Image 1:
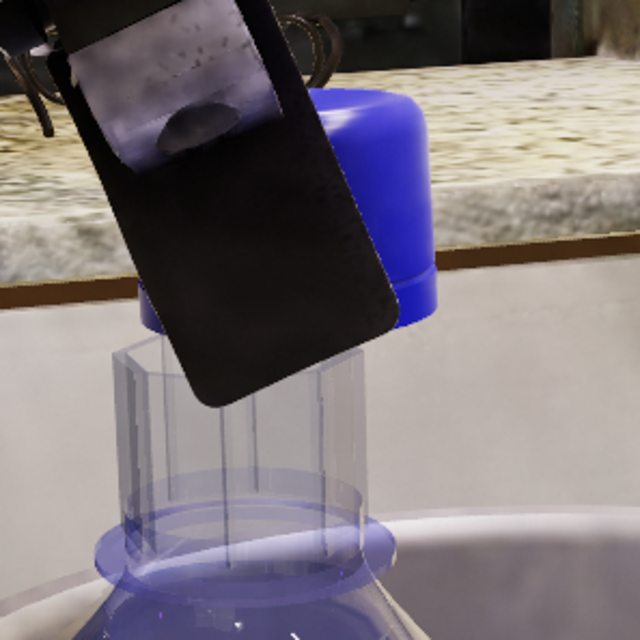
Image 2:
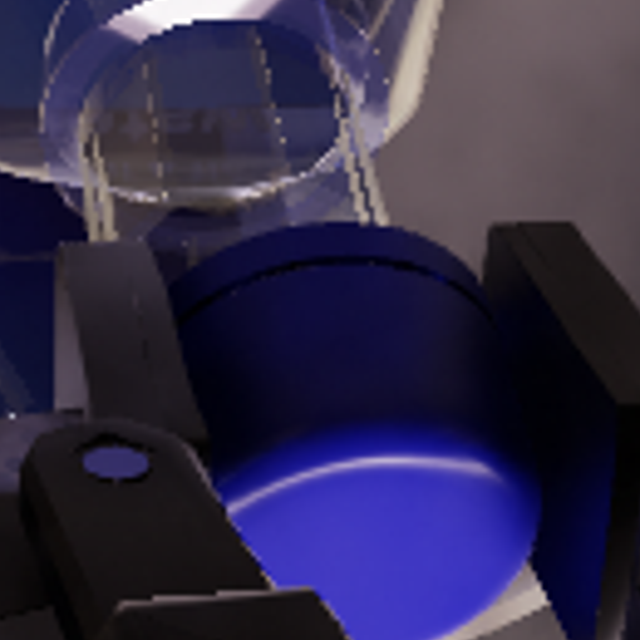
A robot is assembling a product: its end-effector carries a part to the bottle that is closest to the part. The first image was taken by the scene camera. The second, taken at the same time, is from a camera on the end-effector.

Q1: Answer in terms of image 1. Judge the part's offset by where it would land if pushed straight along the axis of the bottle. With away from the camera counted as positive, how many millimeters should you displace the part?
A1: -6.1 mm

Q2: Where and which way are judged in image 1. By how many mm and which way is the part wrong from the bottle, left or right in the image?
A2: 5.5 mm right
